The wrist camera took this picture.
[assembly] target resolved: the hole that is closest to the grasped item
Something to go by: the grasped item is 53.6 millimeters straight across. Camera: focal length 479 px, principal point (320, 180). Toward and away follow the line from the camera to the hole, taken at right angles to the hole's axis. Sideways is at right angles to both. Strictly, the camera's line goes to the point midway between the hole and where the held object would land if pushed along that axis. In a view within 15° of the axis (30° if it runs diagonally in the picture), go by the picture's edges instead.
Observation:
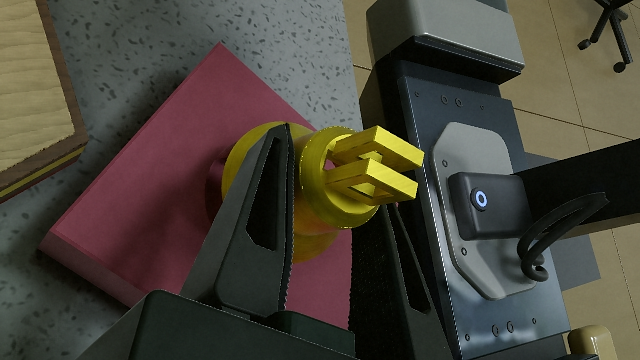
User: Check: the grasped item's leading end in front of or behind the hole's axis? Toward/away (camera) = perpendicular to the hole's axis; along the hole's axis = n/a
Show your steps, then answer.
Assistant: Leading end at (289, 191), hole at (268, 201)
Gap along the axis ≈ 17.2 mm
Pushed straight in, it lands at (267, 202)
Its miss has a component of 2.0 px toward the viewer
Scale that way ≈ 2.1 px/mm
Offset = 2.0 / 2.1 = 1.0 mm
Answer: in front
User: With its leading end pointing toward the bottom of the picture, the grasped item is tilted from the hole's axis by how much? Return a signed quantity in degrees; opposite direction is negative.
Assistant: -6
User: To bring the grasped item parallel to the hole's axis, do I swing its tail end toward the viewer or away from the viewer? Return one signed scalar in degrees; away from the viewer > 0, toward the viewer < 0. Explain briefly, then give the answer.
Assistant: Leading end at (289, 191)
50 mm back along its center line: (372, 168)
If it were straight, that would be at (377, 146)
The difference has a component of 13.4 px toward the viewer
At about 2.38 px/mm, that's 13.4 / 2.38 = 5.6 mm
Its tail end leans asin(5.6 / 50) = 6° that way, so its leading end points away from the viewer
Answer: 6
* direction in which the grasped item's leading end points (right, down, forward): [-0.53, 0.15, 0.83]
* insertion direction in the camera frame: [-0.57, 0.28, 0.77]
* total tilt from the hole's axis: 9 degrees
